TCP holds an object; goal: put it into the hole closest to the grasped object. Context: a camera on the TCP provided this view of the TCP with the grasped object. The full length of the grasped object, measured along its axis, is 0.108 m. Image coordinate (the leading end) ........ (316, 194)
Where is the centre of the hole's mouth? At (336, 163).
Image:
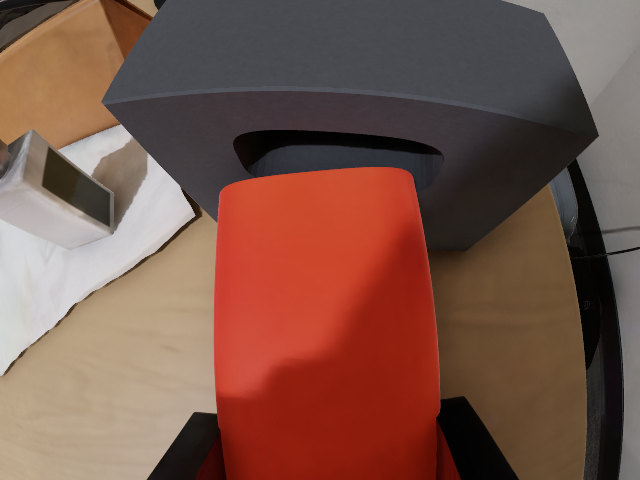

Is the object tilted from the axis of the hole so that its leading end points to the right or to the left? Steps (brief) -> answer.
Leading end at (316, 194)
50 mm back along its center line: (331, 441)
If it were straight, that would be at (285, 434)
The difference has a component of 46.1 px to the right
At about 5.29 px/mm, that's 46.1 / 5.29 = 8.7 mm
Its back end leans asin(8.7 / 50) = 10° that way, so its leading end points to the left
Final answer: Left
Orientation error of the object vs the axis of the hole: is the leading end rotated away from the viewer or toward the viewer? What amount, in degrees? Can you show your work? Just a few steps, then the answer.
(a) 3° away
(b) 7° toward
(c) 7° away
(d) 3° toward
If it were straight, the object would be seen about 65° from end-on
It's seen about 62° from end-on
Its back end leans 65 - 62 = 3° toward the viewer, so its leading end points away from the viewer
Final answer: a
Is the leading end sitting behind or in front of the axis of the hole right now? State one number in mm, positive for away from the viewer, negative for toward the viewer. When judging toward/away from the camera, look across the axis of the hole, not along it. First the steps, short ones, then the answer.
Leading end at (316, 194), hole at (336, 163)
Gap along the axis ≈ 4.7 mm
Pushed straight in, it lands at (319, 175)
Its miss has a component of 13.9 px away from the viewer
Scale that way ≈ 2.28 px/mm
Offset = 13.9 / 2.28 = 6.1 mm
Final answer: 6.1
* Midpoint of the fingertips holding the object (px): (332, 448)
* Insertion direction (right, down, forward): [0.12, -0.95, 0.29]
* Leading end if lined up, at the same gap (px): (334, 184)
